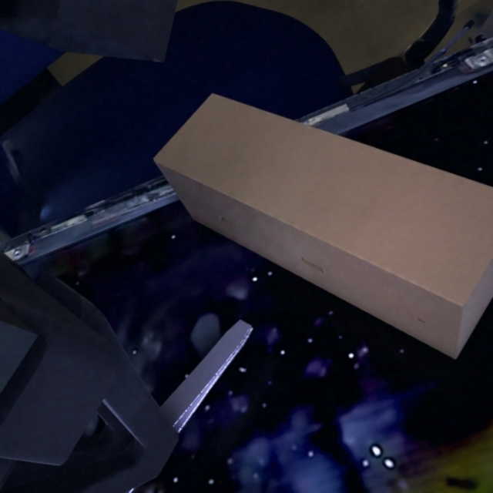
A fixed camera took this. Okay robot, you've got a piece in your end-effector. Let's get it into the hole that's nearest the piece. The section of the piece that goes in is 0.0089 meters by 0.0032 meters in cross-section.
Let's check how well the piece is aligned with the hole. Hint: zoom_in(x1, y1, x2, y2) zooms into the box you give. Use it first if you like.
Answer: zoom_in(130, 210, 350, 430)
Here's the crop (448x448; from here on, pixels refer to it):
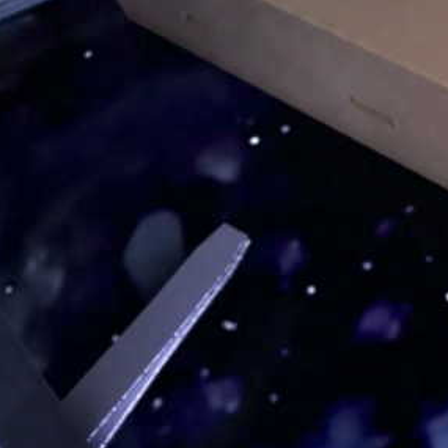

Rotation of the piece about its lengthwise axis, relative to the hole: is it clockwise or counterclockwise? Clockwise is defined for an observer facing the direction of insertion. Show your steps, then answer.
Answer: Across its leading end, its midline runs from (225, 225) to (250, 239)
Matched to the hole, that would run from (224, 223) to (251, 241)
So it's rolled about 10° counterclockwise
So: Counterclockwise

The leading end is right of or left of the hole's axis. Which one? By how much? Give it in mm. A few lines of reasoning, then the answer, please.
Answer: Leading end at (237, 232), hole at (371, 111)
Gap along the axis ≈ 30.0 mm
Pushed straight in, it lands at (337, 98)
Its miss has a component of 35.7 px left
Scale that way ≈ 5.71 px/mm
Offset = 35.7 / 5.71 = 6.3 mm
So: 6.3 mm left

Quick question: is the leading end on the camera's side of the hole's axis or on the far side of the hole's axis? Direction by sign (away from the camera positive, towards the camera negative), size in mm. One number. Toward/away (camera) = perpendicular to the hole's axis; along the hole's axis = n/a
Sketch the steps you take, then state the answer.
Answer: Leading end at (237, 232), hole at (371, 111)
Gap along the axis ≈ 30.0 mm
Pushed straight in, it lands at (337, 98)
Its miss has a component of 9.4 px away from the camera
Scale that way ≈ 1.77 px/mm
Offset = 9.4 / 1.77 = 5.3 mm
So: +5.3

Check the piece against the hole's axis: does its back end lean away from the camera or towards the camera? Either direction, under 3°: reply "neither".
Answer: Towards

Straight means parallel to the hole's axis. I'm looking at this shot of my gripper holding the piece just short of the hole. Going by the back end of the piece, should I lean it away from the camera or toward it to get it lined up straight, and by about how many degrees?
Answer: Away from the camera, 4°

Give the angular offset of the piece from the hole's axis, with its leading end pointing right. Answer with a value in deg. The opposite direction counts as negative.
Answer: +2

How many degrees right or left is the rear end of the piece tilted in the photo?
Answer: 2° left.
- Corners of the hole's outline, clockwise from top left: (347, 95), (392, 118), (396, 128), (351, 105)
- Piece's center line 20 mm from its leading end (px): (162, 325)
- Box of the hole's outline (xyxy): [347, 95, 396, 128]
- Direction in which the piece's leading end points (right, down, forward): [0.61, -0.71, 0.34]
